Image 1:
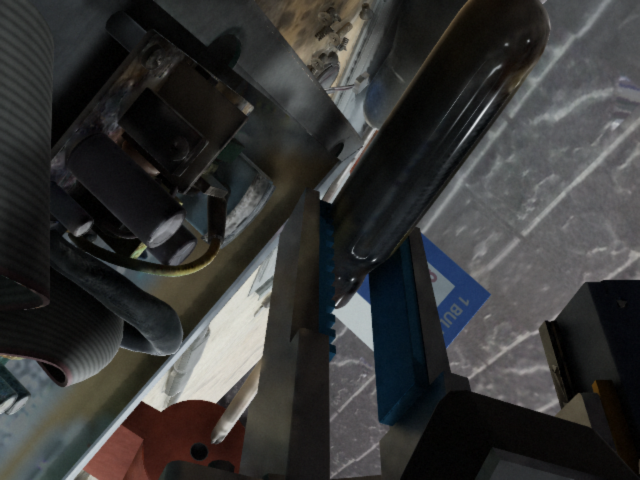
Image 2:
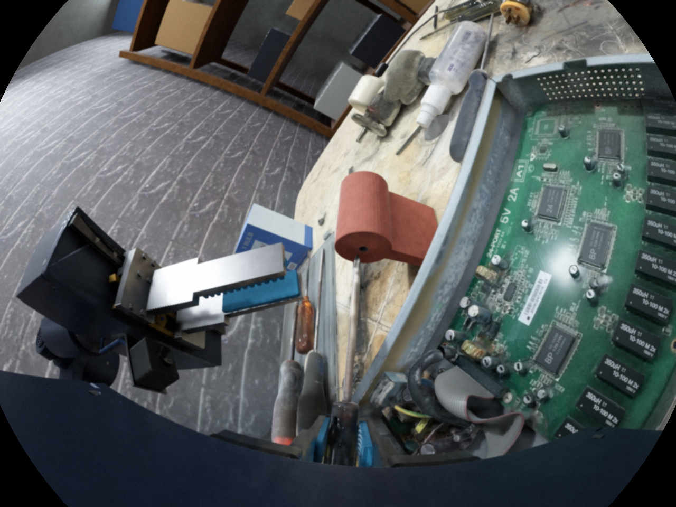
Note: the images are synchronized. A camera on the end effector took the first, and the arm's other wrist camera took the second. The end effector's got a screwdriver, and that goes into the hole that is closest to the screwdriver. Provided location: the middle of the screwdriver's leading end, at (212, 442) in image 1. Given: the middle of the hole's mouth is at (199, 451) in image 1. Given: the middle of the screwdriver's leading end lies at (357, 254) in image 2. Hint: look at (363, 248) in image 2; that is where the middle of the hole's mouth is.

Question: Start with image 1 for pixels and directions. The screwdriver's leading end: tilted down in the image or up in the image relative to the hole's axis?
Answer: down
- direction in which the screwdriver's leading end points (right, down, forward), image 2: [0.09, -0.88, 0.47]
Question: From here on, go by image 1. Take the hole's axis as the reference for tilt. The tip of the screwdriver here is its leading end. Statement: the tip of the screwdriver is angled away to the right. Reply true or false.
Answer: false
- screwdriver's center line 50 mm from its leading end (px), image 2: (352, 325)
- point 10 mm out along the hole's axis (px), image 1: (206, 441)
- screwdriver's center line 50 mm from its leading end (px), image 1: (259, 375)
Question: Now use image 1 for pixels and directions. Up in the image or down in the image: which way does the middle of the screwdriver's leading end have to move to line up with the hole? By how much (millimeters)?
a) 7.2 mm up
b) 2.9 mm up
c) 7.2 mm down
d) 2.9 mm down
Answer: d
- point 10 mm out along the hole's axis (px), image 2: (363, 261)
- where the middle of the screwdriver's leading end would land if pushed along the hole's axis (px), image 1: (210, 445)
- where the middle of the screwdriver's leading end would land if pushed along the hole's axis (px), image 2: (357, 251)
